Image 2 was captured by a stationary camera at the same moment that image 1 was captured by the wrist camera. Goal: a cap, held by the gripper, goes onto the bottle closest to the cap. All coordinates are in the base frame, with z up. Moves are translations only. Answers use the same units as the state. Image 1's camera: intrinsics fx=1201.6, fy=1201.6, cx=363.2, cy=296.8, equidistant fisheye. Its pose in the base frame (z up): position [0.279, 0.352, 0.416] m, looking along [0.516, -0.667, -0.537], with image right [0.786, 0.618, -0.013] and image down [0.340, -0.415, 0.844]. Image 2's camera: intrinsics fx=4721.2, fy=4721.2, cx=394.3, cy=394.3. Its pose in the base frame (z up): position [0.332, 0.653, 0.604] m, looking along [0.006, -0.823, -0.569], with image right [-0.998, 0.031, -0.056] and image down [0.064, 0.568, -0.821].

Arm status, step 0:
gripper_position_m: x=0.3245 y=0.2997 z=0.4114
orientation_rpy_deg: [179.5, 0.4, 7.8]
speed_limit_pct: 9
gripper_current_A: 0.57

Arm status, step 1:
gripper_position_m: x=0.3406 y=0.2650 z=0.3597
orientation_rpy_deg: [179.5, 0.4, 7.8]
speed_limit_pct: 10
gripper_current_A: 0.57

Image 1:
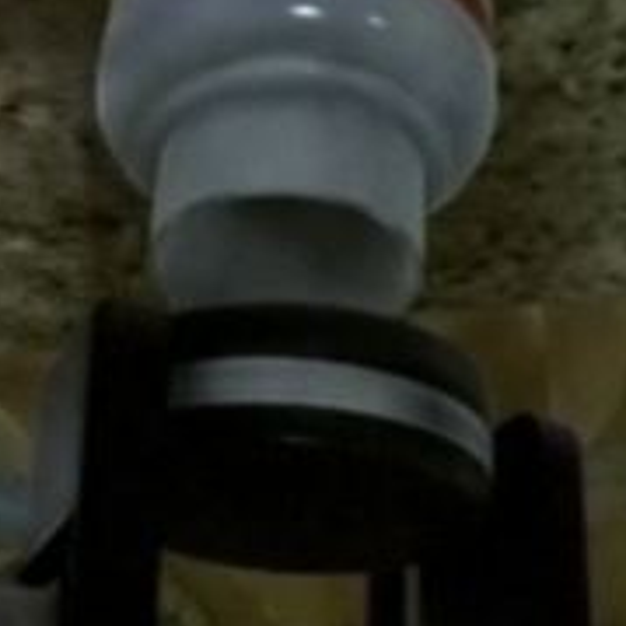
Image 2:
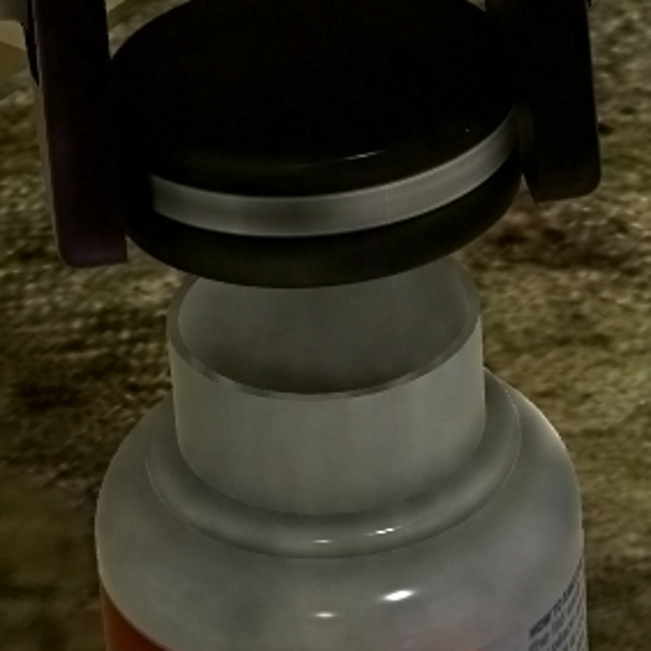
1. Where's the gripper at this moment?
x=0.3406 y=0.2650 z=0.3597
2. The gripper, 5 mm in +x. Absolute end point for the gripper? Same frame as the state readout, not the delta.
x=0.3456 y=0.2650 z=0.3597
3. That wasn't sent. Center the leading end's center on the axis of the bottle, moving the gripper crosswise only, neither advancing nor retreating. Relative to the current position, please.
x=0.0006 y=-0.0045 z=0.0000
